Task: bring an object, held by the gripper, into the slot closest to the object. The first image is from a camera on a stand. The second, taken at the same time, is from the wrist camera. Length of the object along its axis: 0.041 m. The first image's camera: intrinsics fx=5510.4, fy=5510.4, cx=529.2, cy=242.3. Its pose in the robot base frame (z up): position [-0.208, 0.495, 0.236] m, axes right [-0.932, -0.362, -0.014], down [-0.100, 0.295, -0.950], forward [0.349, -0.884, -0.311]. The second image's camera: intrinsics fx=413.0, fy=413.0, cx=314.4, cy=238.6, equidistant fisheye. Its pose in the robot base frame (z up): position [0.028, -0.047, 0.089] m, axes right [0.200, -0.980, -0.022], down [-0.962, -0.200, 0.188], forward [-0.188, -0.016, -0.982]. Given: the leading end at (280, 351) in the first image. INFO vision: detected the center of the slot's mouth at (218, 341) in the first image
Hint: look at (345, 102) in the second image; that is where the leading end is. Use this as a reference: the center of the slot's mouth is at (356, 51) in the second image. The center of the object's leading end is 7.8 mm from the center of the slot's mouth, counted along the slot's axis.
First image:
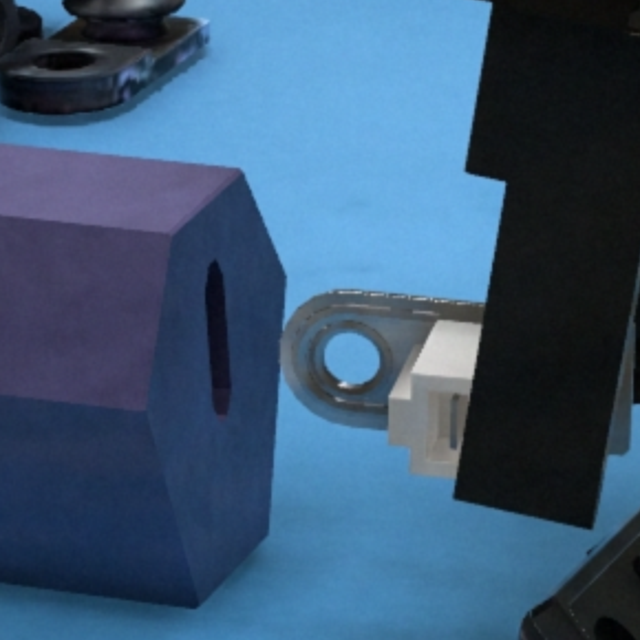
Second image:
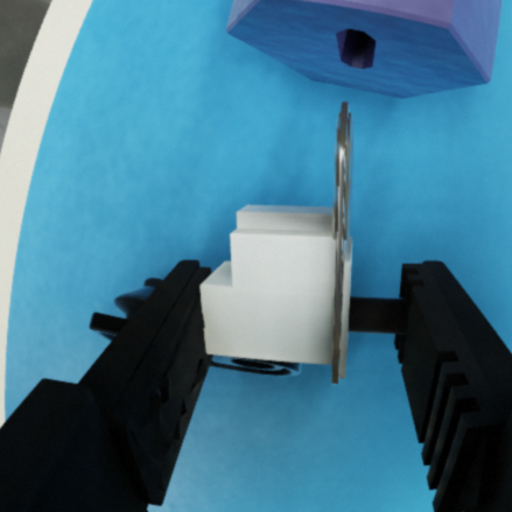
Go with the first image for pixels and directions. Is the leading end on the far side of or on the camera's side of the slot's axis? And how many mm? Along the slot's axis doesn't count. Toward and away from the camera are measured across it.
0 mm
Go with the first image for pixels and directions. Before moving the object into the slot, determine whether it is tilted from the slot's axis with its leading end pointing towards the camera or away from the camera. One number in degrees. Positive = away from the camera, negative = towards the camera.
-11
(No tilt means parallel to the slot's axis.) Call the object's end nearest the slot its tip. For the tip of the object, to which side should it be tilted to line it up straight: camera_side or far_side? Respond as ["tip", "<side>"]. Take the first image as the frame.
["tip", "far_side"]
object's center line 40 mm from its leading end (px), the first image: (624, 387)
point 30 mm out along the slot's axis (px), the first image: (460, 369)
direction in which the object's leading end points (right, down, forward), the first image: [-0.98, -0.10, 0.16]
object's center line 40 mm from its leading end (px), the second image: (337, 354)
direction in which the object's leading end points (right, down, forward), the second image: [0.01, -0.97, -0.24]
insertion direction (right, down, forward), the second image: [0.20, -0.96, -0.19]
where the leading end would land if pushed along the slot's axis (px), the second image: (355, 52)
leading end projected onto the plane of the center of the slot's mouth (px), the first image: (218, 343)
